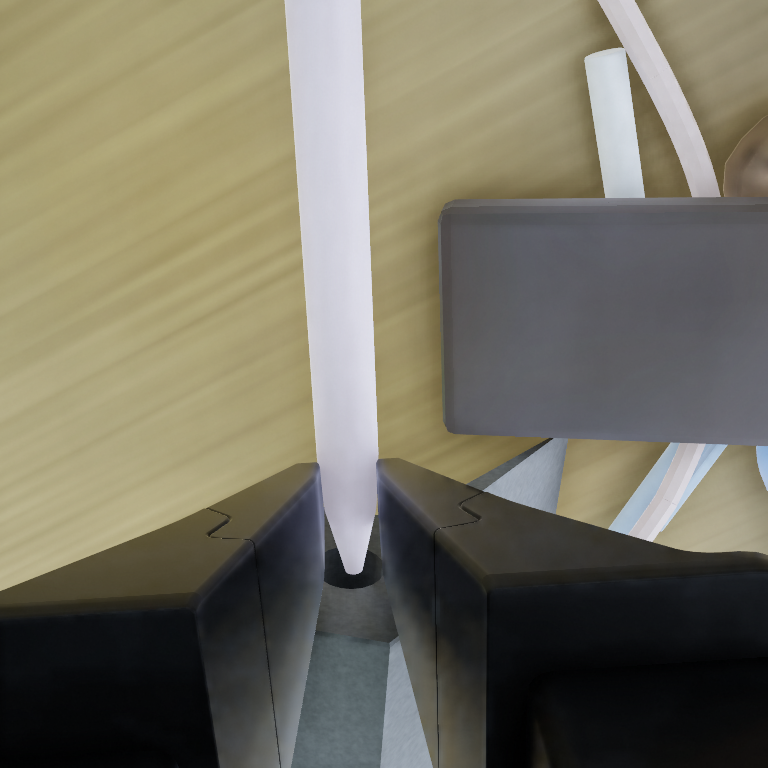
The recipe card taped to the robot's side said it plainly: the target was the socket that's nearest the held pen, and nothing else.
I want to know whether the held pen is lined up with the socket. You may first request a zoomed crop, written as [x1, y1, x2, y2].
[160, 380, 440, 660]
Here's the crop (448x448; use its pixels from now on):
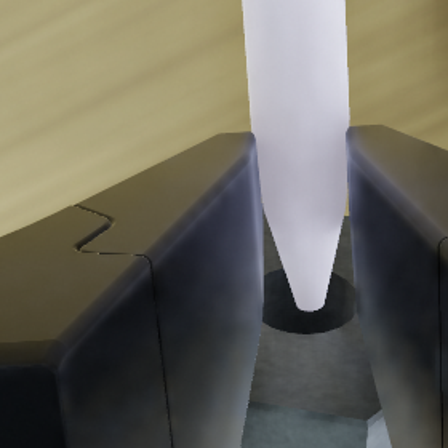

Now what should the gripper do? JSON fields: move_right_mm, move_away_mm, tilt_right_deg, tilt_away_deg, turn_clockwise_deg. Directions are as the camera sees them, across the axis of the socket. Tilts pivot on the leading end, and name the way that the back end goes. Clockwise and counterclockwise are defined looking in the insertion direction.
{"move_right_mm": -0.8, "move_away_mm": 3.7, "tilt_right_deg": 5, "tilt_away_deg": -2, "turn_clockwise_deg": 0}
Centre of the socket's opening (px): (303, 299)
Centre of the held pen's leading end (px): (310, 303)
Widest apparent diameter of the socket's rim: 111 px
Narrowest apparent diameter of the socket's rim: 67 px
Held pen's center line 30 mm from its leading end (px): (296, 49)
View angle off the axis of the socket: 54°
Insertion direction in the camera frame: [-0.06, 0.91, 0.42]
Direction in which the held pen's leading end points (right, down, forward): [0.03, 0.92, 0.39]
